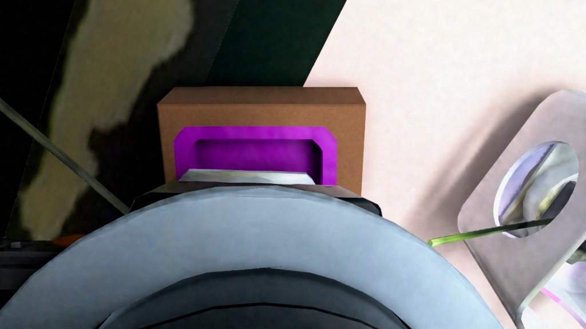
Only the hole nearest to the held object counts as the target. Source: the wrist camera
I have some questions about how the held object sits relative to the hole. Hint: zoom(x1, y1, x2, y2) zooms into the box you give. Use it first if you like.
zoom(70, 39, 360, 329)
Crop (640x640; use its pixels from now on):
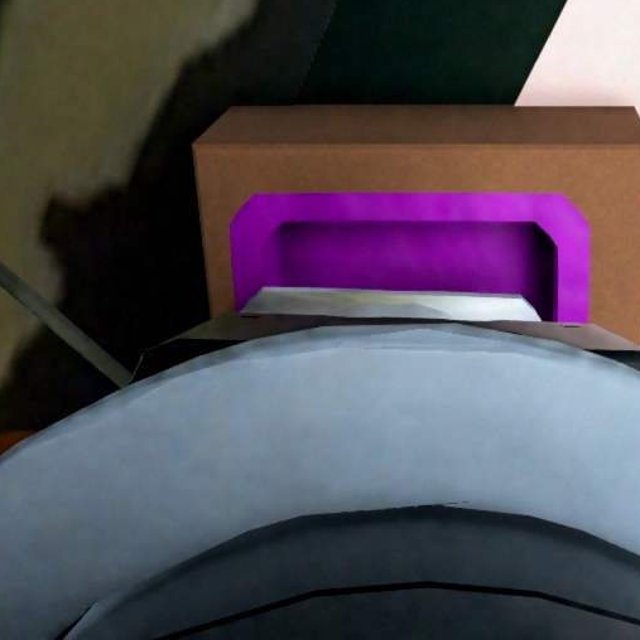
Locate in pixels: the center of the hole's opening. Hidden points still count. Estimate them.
(412, 348)
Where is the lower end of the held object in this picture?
(389, 412)
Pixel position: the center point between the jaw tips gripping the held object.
(386, 499)
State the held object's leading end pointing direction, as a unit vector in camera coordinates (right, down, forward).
[-0.07, -0.36, 0.93]
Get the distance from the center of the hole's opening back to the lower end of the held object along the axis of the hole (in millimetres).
10 mm
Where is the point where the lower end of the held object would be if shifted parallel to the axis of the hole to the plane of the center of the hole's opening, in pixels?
(394, 386)
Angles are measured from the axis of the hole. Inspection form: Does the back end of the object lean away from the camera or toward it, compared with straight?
The back end leans 2° toward the camera.
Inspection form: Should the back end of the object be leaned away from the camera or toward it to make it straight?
The back end should be leaned 2° away from the camera.
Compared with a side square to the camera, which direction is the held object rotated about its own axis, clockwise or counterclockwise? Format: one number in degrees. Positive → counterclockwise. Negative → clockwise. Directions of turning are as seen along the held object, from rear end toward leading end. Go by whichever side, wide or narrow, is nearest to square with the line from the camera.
1
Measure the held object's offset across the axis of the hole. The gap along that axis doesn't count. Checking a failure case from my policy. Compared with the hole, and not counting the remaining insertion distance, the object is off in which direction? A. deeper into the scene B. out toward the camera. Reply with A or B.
A
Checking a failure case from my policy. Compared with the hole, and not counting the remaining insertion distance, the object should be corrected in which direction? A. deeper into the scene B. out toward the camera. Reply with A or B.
B
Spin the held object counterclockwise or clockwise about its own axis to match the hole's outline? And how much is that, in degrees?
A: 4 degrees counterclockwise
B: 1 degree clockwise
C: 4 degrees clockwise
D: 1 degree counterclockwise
A
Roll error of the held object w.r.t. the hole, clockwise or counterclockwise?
Clockwise
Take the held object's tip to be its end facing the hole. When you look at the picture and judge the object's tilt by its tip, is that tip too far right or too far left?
The tip is too far left.
